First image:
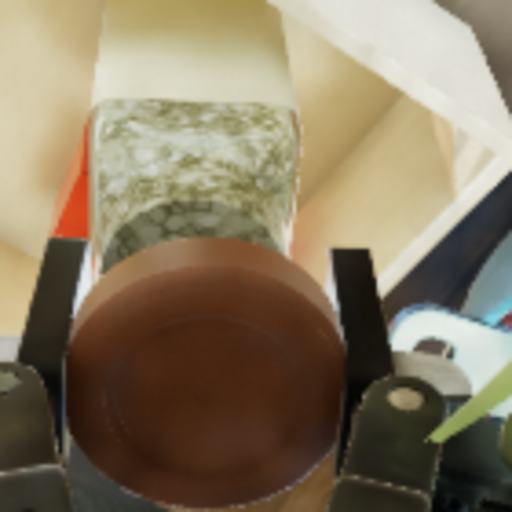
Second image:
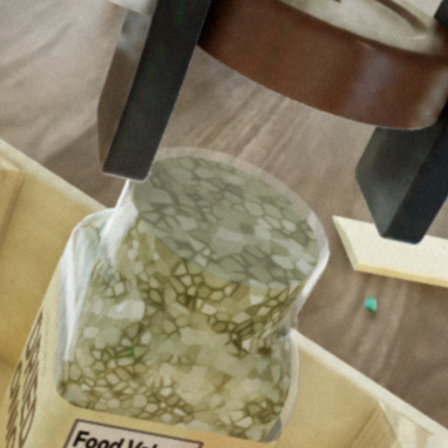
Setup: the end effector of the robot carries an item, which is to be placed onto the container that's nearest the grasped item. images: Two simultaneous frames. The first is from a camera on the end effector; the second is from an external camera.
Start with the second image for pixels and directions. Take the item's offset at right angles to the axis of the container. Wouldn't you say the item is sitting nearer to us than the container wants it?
No

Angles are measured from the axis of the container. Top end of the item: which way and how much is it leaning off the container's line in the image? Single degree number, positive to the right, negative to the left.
-3°

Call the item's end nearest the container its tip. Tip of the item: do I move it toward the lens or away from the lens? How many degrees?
Away from the lens, 7°
